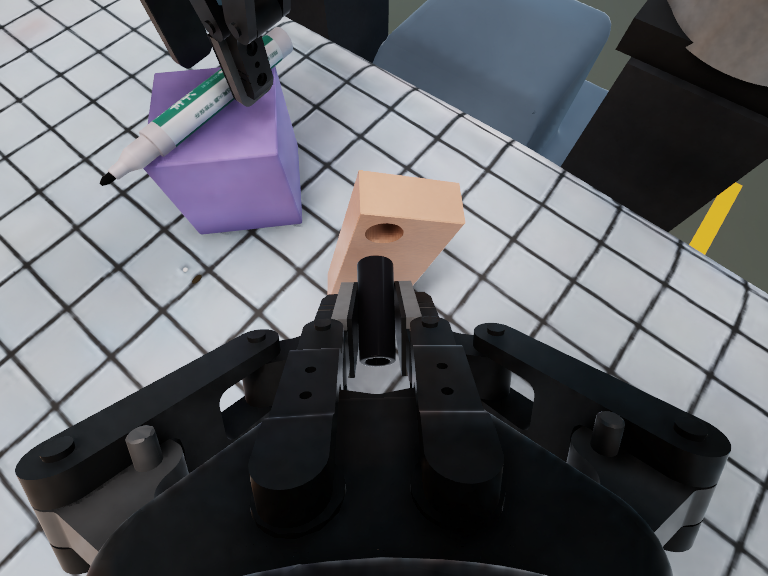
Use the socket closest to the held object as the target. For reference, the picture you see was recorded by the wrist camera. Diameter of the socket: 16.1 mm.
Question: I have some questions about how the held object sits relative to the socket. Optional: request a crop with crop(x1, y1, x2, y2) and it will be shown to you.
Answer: crop(250, 210, 510, 470)
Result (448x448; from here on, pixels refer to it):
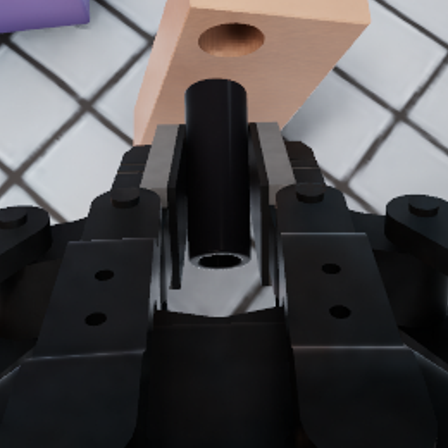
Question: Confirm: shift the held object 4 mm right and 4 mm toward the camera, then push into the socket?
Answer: Not yet. Swing the held object's rear end 6 deg away from the camera, pivoting on its leading end. Then make that move, and slide it straight in.
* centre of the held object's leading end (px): (215, 94)
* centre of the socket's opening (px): (231, 40)
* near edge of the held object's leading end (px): (214, 77)
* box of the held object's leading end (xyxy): [184, 77, 247, 109]
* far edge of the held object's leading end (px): (216, 109)
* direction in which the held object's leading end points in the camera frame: [-0.03, -0.88, 0.47]
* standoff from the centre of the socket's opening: 12 mm
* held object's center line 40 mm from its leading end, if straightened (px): (223, 260)
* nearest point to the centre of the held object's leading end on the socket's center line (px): (234, 85)
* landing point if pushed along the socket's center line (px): (213, 50)
